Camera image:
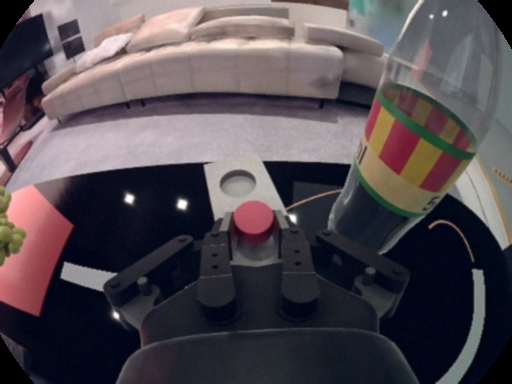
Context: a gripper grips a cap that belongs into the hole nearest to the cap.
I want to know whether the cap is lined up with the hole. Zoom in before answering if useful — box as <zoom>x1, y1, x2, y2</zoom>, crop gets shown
<zoom>190, 200, 290, 300</zoom>
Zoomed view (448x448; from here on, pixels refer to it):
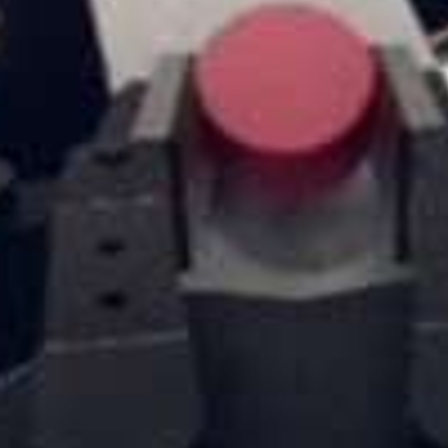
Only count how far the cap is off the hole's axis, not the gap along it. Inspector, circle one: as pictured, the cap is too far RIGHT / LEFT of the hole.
Left
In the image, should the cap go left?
No
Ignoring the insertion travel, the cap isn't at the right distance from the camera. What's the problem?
It's too far from the camera.
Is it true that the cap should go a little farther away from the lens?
No
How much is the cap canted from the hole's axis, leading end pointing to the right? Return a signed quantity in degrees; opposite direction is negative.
-0.6
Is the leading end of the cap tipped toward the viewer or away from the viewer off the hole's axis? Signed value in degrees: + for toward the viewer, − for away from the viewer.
-1.0
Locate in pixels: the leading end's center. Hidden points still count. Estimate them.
[286, 121]
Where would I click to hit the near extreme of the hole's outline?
[308, 273]
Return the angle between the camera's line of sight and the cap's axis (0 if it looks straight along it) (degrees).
28.0
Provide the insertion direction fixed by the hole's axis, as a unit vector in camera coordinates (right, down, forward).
[0.02, 0.63, 0.78]
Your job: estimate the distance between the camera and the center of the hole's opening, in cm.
16.2 cm
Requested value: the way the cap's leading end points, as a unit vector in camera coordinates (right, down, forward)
[0.01, 0.61, 0.79]
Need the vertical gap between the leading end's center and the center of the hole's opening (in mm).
11
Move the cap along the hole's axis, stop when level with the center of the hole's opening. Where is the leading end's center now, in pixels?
[288, 150]
